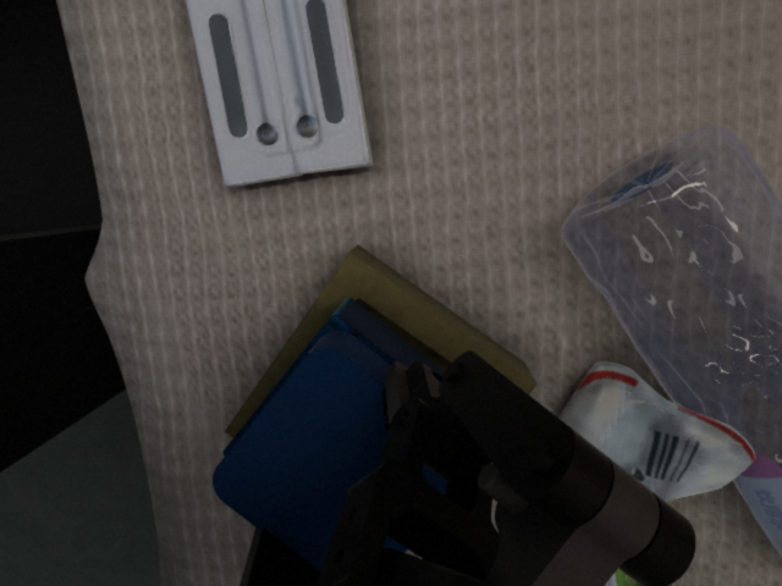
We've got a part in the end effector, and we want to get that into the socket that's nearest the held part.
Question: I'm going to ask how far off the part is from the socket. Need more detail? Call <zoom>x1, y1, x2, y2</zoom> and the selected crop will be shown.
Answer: <zoom>150, 140, 570, 560</zoom>
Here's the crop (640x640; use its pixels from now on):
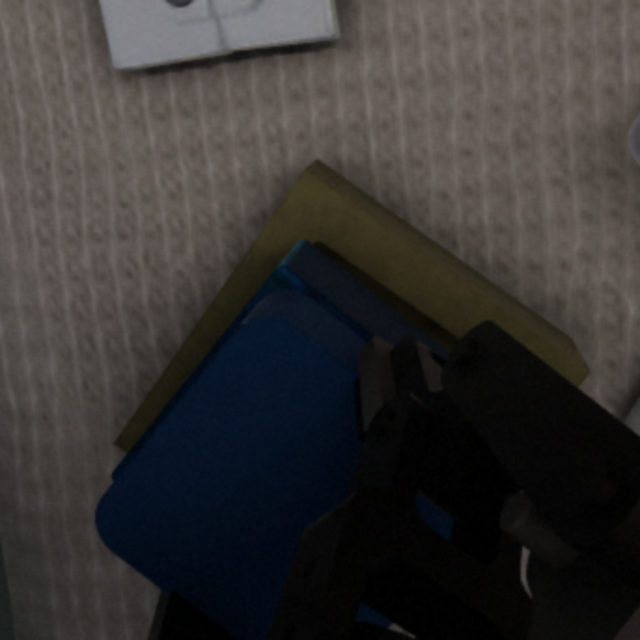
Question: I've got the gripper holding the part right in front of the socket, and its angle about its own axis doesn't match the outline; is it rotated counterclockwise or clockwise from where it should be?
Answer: It's rotated 3° clockwise from where it should be.
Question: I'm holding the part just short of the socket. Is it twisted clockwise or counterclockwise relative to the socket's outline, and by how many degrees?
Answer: Clockwise, 3 degrees.
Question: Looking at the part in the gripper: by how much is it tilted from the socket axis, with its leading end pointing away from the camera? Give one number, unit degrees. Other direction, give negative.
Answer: 1
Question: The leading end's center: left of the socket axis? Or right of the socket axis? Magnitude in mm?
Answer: left, 5.9 mm
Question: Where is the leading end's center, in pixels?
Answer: (324, 407)
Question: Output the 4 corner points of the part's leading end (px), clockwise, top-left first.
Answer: (303, 236), (499, 393), (344, 568), (155, 421)
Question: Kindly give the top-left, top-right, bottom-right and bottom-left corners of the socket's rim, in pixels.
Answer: (316, 238), (521, 382), (377, 564), (179, 430)
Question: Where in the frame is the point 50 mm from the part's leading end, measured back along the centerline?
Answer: (295, 492)
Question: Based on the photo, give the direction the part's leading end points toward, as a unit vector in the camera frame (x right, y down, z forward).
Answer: [0.07, -0.15, 0.99]
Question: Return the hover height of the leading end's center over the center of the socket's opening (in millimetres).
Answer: 4.0 mm
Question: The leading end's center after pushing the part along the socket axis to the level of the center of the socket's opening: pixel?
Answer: (326, 401)
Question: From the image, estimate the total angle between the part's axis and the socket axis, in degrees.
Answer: 2°
